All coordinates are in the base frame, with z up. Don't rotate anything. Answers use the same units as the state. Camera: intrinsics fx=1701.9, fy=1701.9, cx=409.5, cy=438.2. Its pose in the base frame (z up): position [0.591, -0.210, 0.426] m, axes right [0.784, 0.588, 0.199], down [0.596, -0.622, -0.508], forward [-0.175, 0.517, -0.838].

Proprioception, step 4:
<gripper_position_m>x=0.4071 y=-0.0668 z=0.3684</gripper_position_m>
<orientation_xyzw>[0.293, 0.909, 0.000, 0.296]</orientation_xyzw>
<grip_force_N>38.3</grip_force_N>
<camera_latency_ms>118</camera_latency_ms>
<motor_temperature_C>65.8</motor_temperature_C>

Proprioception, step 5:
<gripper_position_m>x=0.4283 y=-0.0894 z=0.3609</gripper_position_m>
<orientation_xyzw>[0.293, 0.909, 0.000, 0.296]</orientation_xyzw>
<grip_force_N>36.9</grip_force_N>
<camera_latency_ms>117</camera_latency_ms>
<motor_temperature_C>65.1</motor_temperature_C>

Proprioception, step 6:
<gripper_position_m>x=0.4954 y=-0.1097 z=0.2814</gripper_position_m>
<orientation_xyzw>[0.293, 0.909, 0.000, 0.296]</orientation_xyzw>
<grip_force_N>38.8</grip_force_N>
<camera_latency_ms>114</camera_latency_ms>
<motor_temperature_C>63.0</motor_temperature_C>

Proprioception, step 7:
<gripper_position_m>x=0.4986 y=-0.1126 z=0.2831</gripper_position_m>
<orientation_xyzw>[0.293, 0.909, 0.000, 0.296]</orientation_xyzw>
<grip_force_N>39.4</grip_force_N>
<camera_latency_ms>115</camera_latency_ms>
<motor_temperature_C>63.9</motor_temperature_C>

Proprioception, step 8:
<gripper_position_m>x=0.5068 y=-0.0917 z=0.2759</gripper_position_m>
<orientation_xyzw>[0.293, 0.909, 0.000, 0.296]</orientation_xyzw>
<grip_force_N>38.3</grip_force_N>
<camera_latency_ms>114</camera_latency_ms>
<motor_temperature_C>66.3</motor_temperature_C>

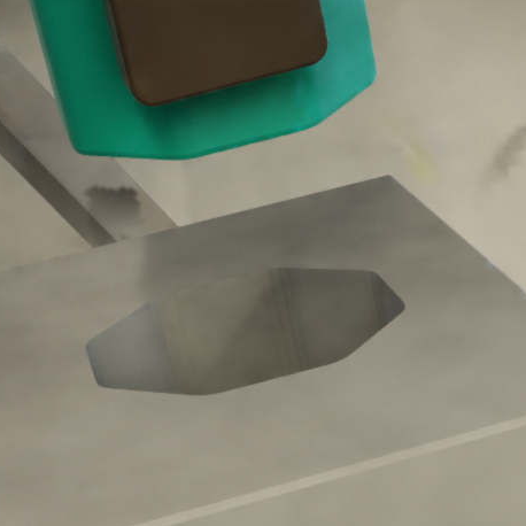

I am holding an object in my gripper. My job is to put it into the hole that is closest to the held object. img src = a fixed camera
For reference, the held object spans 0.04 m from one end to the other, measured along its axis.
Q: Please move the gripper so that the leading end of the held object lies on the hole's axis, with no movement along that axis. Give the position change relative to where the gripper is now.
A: x=-0.0016 y=-0.0027 z=-0.0004
